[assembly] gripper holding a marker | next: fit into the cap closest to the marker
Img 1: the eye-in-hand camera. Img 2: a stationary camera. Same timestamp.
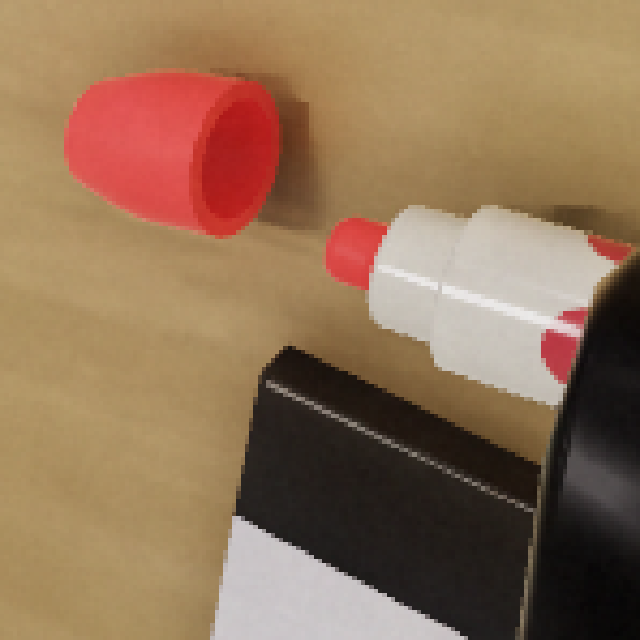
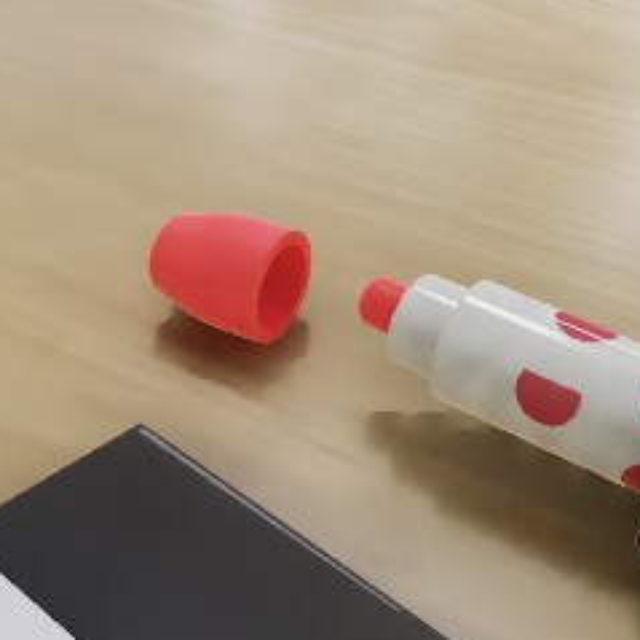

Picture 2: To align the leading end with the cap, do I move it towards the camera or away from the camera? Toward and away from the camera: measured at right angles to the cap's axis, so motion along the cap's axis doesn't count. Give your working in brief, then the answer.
Picture 2: leading end at [367, 297], cap at [282, 287]
Picture 1: leading end at [334, 244], cap at [237, 159]
Let g be the gap along the axis, d the offset away from picture 2's camera, and s the offset downward in picture 2
s ≈ -2.4 mm
In picture 2 it looks 11.2 mm out along the axis: 0.9 g + 0.43 d = 11.2
In picture 1 it looks 6.7 mm across the axis (down is positive): -0.99 d + 0.12 s = 6.7
Solving: g = 15.8 mm, d = -7.1 mm
=> away

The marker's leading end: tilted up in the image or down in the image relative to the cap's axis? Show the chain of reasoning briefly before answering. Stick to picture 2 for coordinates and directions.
Leading end at [367, 297]
30 mm back along its center line: [563, 383]
If it were straight, that would be at [574, 363]
The difference has a component of 22.5 px down in the image
At about 7.82 px/mm, that's 22.5 / 7.82 = 2.9 mm
Its tail end leans asin(2.9 / 30) = 6° that way, so its leading end points up in the image
=> up

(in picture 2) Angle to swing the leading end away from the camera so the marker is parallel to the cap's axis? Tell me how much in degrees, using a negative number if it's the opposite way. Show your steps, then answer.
If it were straight, the marker would be seen about 70° from end-on
It's seen about 65° from end-on
Its tail end leans 70 - 65 = 5° towards the camera, so its leading end points away from the camera
=> -5
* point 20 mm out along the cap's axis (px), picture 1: [397, 190]
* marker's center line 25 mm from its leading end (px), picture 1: [557, 314]
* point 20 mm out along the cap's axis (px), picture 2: [405, 327]
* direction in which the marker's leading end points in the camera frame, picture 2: [-0.88, -0.36, 0.31]
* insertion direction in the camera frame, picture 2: [-0.93, -0.28, 0.22]
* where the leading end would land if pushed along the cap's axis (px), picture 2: [266, 264]
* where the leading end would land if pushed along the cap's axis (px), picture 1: [207, 217]

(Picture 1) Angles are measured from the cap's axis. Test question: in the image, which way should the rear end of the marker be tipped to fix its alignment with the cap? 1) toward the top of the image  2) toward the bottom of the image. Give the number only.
1

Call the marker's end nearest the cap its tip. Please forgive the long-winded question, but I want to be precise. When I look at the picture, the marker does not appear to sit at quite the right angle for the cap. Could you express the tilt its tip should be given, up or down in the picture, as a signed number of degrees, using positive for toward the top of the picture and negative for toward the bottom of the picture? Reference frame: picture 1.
-5°
